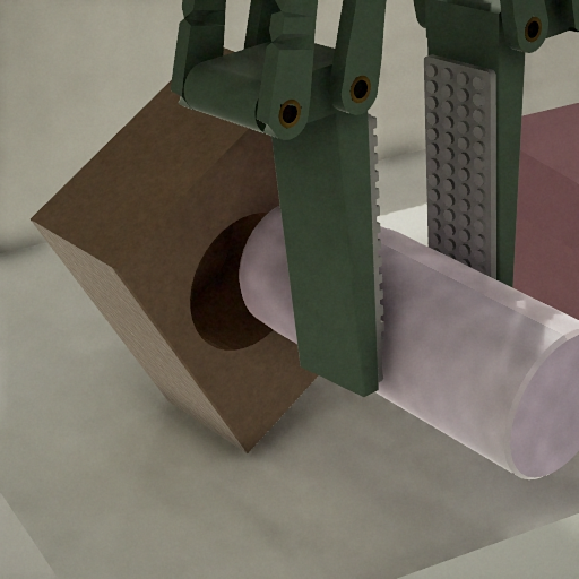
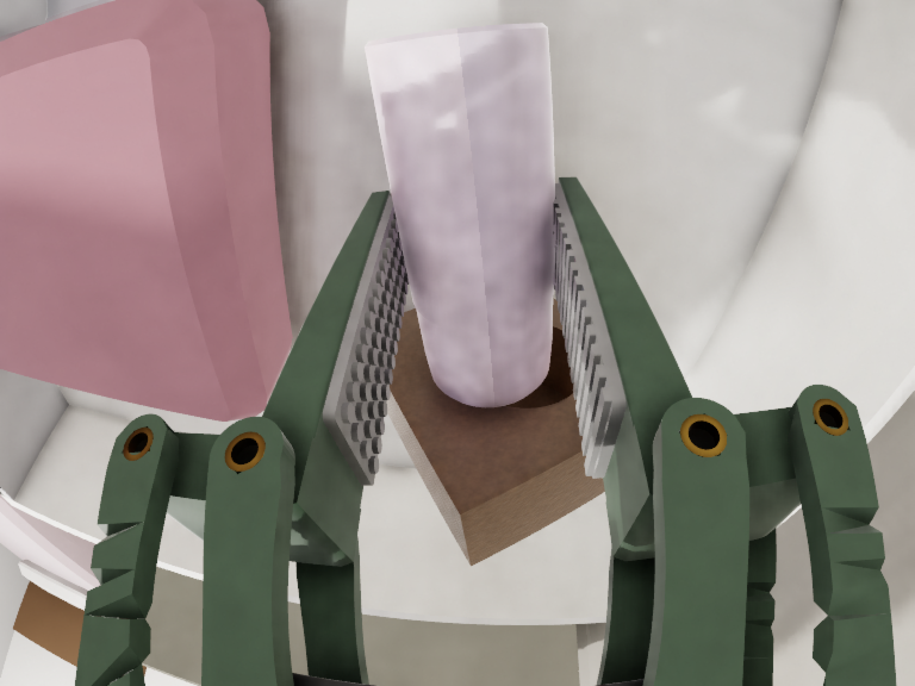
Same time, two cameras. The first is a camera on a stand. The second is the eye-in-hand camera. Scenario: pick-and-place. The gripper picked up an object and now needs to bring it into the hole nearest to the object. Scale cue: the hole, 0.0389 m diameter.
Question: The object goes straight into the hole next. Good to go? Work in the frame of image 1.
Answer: No. Move the object 10.7 mm down in the image and 6.0 mm closer to the camera. Then push it straight in.
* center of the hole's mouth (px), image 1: (248,282)
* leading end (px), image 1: (284,256)
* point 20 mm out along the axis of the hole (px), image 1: (297,309)
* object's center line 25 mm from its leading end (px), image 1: (349,291)
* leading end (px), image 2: (490,368)
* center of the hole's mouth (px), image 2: (526,361)
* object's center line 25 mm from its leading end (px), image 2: (484,301)
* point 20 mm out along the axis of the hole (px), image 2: (526,311)
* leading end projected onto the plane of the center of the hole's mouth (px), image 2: (490,372)
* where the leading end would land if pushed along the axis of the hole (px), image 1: (280,254)
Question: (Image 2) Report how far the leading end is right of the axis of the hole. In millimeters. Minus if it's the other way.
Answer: -11.3
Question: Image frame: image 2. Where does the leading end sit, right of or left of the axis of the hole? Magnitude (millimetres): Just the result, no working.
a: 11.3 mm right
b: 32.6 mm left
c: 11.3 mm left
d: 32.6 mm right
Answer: c
